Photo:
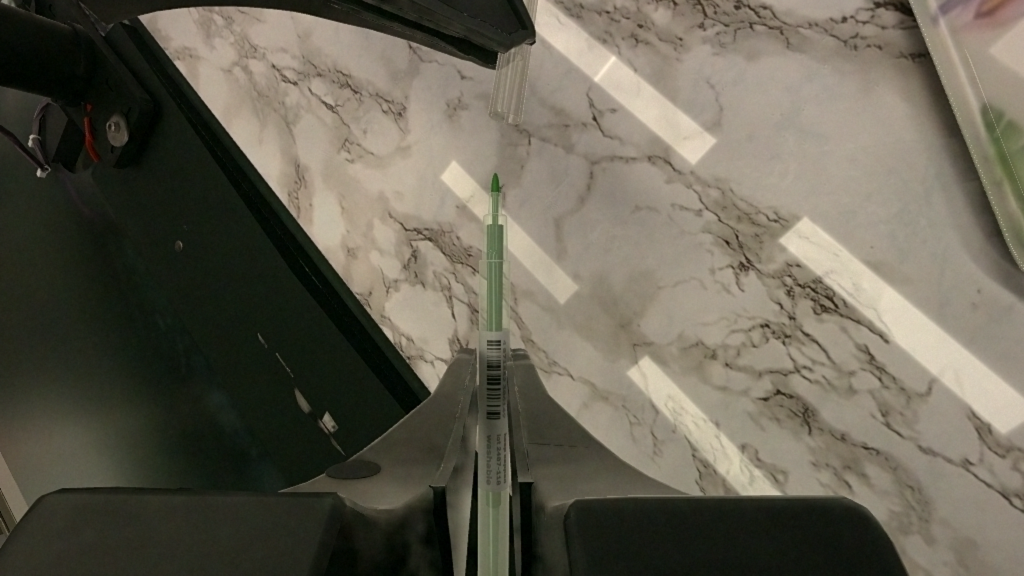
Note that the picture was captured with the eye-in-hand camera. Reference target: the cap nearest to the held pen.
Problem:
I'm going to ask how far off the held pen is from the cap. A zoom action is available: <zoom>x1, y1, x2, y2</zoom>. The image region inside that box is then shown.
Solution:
<zoom>400, 50, 610, 260</zoom>
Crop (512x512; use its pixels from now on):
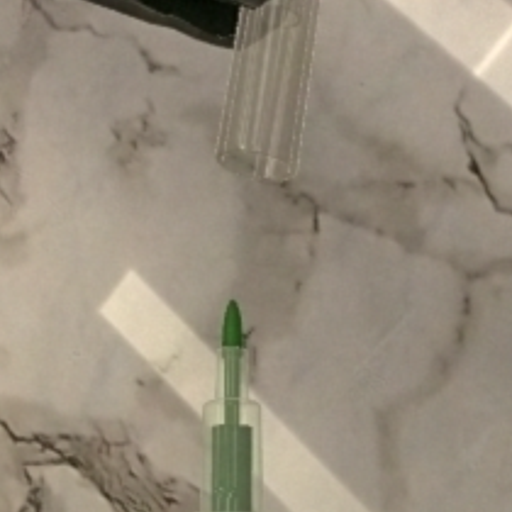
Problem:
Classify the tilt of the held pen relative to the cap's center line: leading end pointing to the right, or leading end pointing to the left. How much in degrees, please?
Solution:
Left, 8 degrees
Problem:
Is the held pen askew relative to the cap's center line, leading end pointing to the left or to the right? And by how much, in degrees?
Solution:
Left, 8 degrees
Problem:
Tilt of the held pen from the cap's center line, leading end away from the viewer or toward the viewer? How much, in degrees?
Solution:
Toward, 1 degree
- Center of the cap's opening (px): (255, 166)
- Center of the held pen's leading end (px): (232, 298)
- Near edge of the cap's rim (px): (257, 154)
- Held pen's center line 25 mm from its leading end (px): (231, 498)
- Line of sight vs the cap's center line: 71 degrees
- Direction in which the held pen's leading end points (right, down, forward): [0.01, -1.00, -0.05]
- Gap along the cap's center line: 16.7 mm
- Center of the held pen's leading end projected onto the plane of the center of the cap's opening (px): (252, 166)
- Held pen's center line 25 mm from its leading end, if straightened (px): (203, 495)
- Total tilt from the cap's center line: 8 degrees
